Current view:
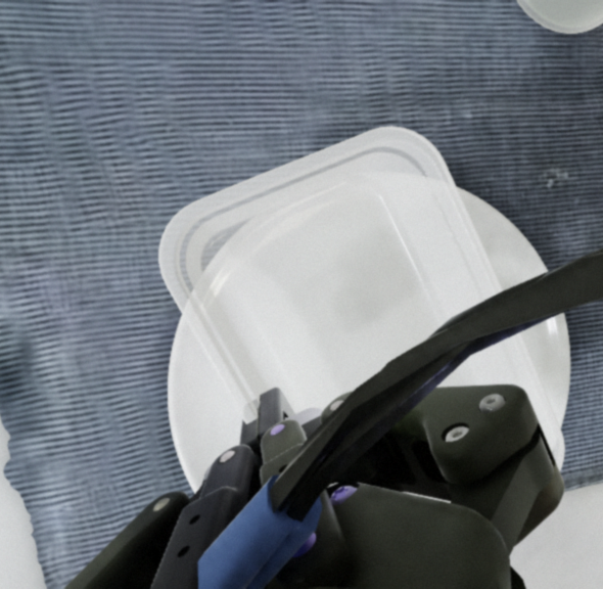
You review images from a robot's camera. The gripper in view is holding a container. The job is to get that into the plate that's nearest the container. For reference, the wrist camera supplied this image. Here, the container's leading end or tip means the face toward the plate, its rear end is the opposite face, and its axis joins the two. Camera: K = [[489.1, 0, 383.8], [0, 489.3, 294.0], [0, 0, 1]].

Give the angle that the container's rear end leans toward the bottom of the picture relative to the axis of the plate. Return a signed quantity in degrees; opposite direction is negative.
1.2
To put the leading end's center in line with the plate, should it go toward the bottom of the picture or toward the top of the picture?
Down
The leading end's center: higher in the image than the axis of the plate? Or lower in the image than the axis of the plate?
Higher
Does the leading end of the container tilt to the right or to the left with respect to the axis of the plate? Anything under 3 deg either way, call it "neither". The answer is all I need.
neither
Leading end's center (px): (354, 344)
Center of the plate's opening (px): (390, 381)
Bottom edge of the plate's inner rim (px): (390, 572)
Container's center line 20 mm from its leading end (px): (366, 353)
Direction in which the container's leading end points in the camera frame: [-0.30, -0.09, 0.95]
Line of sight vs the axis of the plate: 22.0 deg
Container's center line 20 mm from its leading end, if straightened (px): (365, 352)
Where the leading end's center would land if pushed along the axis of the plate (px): (351, 341)
